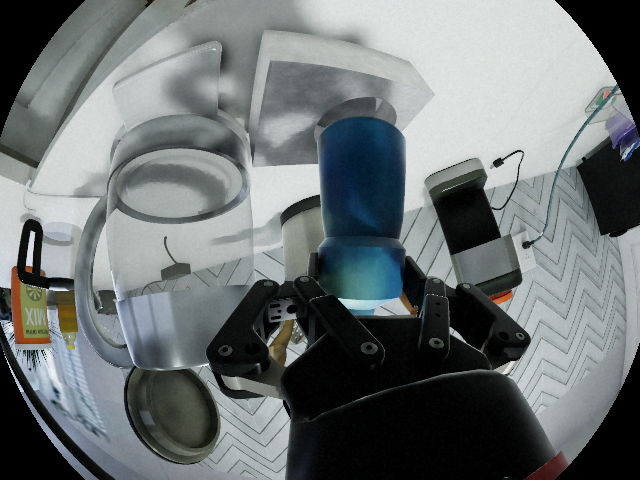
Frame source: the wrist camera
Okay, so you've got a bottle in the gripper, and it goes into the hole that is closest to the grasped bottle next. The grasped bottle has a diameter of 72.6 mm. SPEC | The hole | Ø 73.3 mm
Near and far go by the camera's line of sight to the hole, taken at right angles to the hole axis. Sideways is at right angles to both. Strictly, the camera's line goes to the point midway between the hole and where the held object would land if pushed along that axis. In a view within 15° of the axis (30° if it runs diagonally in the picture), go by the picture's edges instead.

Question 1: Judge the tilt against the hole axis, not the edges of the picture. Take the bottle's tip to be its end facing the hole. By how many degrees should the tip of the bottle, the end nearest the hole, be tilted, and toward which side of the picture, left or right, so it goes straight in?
18° to the left
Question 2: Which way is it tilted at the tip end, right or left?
right
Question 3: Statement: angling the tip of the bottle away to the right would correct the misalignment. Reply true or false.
false
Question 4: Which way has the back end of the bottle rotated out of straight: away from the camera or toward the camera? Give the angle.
Away from the camera, 2°
